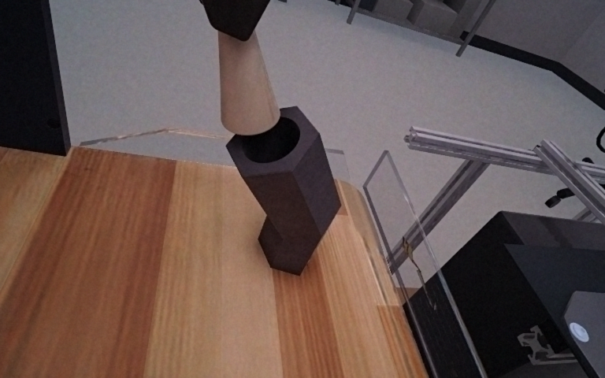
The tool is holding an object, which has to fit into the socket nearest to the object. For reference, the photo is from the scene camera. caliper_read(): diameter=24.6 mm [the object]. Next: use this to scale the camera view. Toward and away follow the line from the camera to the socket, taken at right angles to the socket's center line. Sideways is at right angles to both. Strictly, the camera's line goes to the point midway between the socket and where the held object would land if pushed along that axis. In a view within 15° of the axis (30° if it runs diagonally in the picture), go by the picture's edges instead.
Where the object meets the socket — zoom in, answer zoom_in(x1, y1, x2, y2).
zoom_in(200, 0, 400, 200)
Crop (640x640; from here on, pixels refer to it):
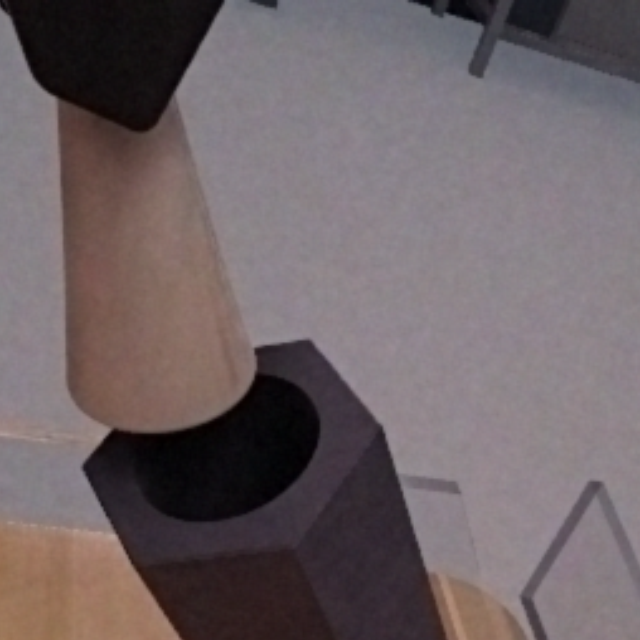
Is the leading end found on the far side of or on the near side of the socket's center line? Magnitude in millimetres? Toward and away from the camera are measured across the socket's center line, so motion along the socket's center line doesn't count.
far side, 10.3 mm
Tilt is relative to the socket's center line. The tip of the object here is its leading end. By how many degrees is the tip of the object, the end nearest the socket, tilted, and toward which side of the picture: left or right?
14° to the left
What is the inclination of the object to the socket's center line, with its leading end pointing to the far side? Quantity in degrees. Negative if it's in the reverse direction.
-1
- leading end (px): (162, 374)
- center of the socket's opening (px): (225, 444)
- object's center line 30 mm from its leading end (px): (125, 154)
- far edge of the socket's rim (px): (196, 387)
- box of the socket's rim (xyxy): [134, 373, 320, 521]
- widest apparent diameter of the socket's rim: 195 px
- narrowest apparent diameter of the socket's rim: 135 px
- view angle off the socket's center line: 47 degrees
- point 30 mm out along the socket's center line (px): (137, 260)
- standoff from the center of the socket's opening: 6.4 mm
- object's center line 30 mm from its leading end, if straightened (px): (63, 177)
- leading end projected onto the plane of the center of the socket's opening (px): (179, 408)
